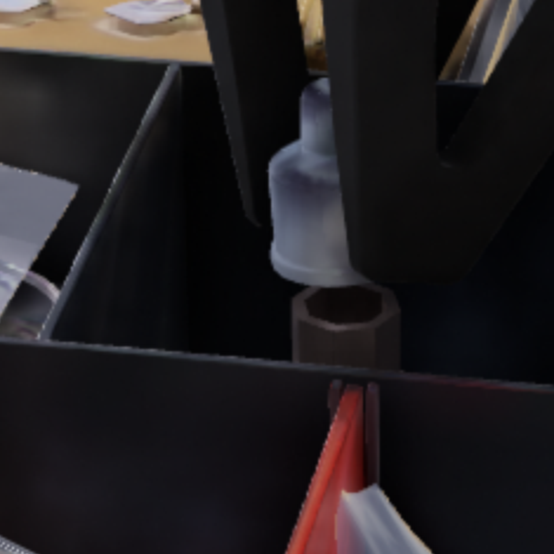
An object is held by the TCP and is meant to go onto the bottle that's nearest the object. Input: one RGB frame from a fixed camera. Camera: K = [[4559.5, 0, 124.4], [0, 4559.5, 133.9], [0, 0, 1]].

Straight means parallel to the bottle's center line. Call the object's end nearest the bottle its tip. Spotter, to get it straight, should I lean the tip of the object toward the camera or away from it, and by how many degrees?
Away from the camera, 4°
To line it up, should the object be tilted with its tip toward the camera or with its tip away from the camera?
Tilt it 4° with its tip away from the camera.
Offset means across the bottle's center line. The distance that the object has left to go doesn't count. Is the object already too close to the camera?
No
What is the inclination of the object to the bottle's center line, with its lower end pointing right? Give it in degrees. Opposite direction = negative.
4
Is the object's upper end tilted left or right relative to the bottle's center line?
left
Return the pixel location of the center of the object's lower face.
[342, 257]
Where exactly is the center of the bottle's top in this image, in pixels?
[345, 304]
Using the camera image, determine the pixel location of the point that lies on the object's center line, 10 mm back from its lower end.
[336, 179]
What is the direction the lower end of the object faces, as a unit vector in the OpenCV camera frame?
[0.09, 0.92, 0.39]
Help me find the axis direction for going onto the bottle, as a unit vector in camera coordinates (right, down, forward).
[0.03, 0.89, 0.45]
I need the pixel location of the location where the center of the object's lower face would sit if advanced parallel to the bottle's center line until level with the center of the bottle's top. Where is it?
[342, 288]
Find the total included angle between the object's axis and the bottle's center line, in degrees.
5°
